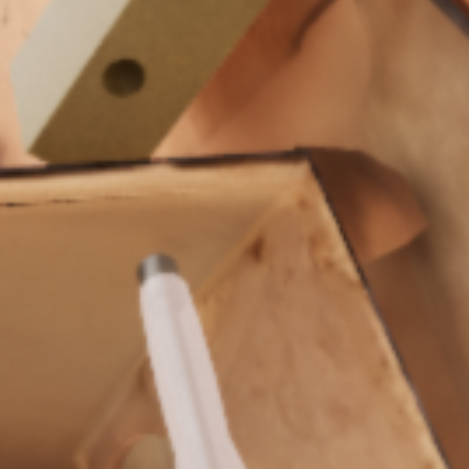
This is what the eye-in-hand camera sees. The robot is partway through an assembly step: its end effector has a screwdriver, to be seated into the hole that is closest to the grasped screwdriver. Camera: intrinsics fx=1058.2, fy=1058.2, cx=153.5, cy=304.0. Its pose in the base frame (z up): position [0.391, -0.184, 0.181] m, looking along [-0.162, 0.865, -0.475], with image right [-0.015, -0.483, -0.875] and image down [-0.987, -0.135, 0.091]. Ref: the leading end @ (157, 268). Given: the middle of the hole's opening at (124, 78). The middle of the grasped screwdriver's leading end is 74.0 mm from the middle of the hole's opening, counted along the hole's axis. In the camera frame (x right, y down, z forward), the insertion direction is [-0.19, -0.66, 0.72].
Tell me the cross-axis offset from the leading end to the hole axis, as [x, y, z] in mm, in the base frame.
[1.6, -2.5, -5.0]
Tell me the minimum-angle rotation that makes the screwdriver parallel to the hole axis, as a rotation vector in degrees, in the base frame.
[2, -1, -1]
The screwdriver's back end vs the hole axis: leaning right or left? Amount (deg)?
2° left
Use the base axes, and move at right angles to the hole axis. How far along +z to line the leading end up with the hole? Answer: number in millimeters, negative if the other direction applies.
-5.0
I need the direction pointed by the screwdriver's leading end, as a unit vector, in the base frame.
[0.53, 0.80, -0.27]
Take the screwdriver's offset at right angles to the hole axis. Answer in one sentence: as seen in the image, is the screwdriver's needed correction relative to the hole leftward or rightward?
Its needed correction is rightward.
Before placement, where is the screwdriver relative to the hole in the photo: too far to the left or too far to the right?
It's too far to the left.
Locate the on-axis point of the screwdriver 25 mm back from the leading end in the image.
(178, 351)
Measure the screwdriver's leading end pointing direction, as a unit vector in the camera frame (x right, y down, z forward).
[-0.16, -0.65, 0.74]
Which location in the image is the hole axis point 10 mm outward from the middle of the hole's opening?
(130, 98)
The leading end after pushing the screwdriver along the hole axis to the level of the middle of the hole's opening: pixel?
(102, 84)
